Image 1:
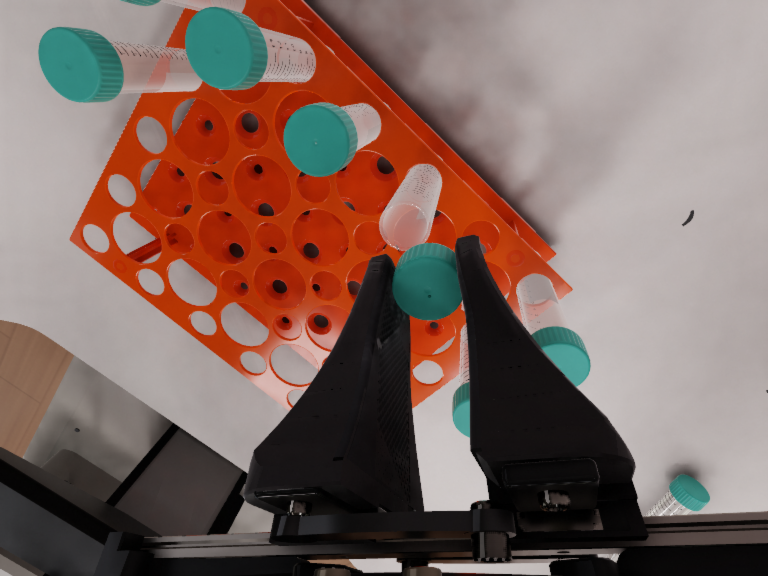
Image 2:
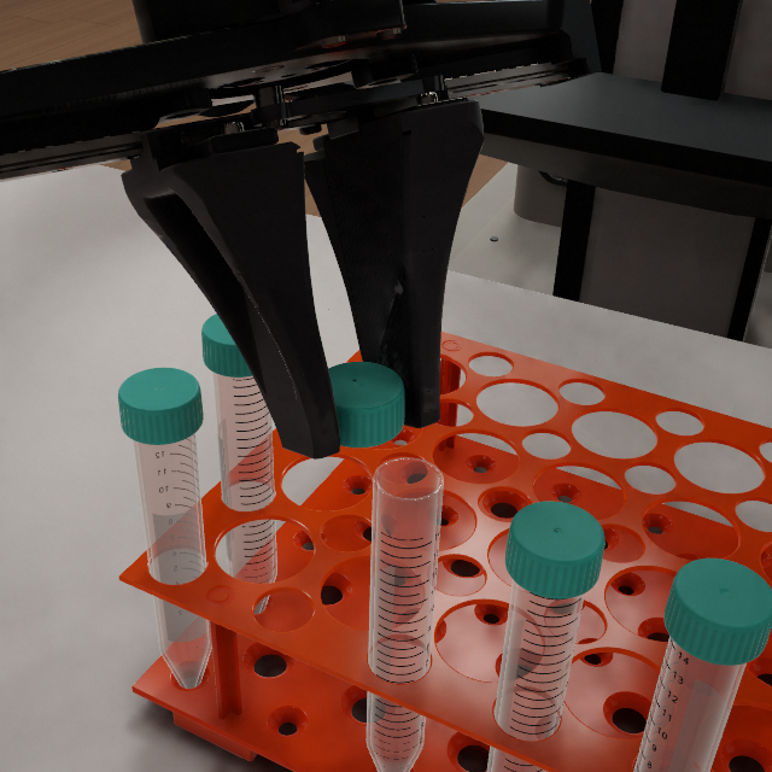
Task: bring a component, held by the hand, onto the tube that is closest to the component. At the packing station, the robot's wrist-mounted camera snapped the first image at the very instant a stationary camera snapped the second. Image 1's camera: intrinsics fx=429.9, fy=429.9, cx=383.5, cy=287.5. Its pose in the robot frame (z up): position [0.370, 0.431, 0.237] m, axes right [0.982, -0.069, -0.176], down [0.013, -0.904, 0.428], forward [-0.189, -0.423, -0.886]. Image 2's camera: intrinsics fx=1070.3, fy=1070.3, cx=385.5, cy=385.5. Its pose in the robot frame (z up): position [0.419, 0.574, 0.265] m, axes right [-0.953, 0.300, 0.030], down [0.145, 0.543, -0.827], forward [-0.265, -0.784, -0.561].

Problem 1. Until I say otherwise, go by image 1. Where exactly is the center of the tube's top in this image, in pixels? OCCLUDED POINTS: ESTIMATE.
(404, 226)
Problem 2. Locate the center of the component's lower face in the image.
(429, 275)
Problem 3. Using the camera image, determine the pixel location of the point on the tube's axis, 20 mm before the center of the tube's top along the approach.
(395, 248)
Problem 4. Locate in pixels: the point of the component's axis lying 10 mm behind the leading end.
(427, 289)
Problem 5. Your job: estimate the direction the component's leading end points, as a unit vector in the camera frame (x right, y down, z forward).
[0.16, -0.44, 0.88]
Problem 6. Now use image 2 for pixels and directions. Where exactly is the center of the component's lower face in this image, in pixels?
(359, 421)
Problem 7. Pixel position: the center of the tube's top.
(408, 478)
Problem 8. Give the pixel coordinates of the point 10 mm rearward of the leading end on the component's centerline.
(359, 386)
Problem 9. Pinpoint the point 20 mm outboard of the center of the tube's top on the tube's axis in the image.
(412, 409)
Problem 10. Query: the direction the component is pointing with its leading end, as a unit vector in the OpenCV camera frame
[-0.01, 0.83, 0.55]
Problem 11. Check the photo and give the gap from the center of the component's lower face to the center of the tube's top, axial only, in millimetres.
9.4 mm
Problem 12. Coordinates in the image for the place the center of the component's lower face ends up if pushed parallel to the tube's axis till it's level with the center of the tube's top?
(358, 452)
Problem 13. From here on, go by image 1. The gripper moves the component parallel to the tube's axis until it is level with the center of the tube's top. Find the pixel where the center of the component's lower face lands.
(432, 263)
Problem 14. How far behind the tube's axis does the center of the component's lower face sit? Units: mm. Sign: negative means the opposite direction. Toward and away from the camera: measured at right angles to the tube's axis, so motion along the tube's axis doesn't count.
9.5
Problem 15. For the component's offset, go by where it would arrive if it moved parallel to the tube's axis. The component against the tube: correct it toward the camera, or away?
toward the camera
